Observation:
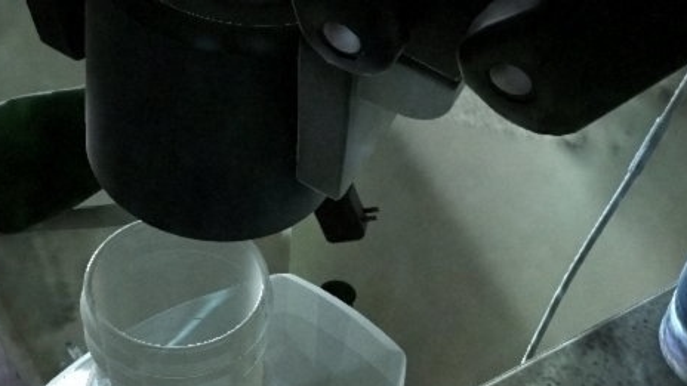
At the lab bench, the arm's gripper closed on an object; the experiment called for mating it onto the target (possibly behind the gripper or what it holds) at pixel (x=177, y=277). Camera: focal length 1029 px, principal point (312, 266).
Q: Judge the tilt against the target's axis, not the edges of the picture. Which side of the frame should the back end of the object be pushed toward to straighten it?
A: Left

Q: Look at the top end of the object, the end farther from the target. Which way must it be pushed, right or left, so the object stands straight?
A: Left

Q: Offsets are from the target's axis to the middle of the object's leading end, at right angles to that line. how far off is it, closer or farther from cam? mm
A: farther, 1.5 mm

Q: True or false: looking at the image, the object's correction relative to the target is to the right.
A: False

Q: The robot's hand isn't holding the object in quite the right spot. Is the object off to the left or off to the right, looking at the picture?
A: It's off to the right.

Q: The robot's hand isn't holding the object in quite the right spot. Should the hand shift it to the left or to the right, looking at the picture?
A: It should shift it to the left.

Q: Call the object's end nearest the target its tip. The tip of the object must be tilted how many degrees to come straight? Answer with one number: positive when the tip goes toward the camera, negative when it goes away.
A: +5°

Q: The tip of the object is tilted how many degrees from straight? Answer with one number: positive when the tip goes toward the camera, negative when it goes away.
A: -5°

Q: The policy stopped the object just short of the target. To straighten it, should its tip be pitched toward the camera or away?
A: Its tip should be pitched toward the camera.
